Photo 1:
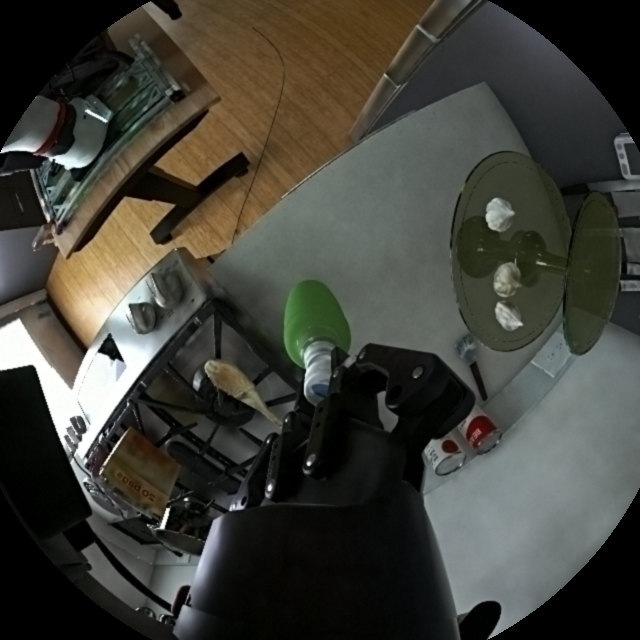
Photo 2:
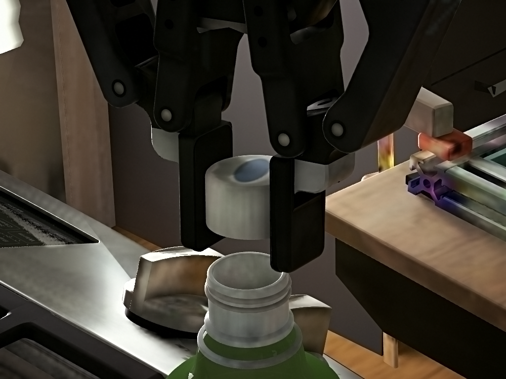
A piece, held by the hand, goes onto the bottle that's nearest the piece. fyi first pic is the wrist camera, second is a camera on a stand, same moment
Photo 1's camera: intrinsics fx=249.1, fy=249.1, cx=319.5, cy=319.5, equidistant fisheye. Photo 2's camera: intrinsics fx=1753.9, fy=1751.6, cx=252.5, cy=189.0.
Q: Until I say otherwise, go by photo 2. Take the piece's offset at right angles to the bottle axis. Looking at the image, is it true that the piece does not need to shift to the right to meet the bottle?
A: Yes
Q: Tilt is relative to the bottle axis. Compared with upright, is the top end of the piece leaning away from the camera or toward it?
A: away
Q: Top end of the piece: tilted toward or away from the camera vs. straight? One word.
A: away
